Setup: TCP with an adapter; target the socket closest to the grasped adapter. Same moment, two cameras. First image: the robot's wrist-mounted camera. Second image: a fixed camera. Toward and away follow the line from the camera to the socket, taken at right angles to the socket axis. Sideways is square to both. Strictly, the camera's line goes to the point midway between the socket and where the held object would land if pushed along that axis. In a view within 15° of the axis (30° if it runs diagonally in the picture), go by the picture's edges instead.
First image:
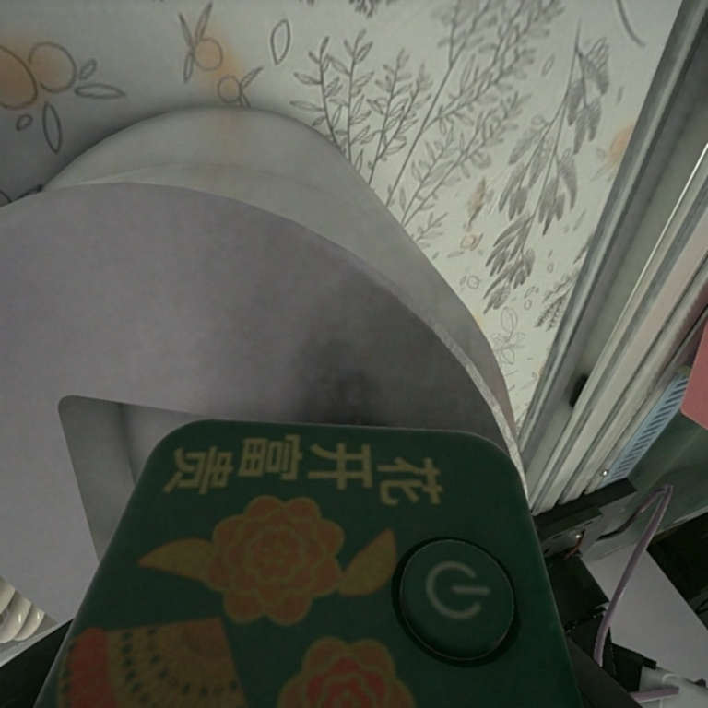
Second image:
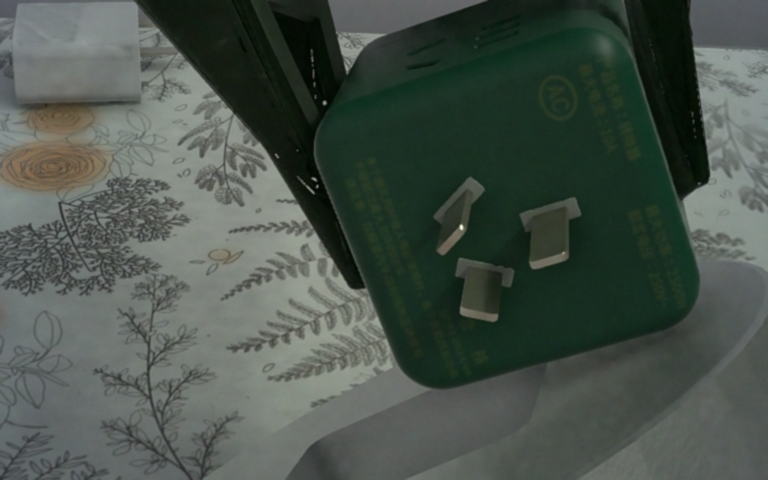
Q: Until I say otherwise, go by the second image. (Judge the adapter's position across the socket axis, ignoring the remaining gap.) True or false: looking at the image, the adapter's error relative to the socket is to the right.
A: True

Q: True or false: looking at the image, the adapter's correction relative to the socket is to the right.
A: False

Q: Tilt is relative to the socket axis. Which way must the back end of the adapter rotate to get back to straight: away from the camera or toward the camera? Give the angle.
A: Away from the camera, 13°

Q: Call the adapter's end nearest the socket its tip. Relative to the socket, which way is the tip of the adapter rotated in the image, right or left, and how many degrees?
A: Left, 5 degrees

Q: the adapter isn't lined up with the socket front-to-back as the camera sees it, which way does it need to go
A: forward, toward the camera

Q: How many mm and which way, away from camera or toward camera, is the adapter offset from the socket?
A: 8 mm away from the camera.

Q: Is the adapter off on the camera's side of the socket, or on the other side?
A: the other side
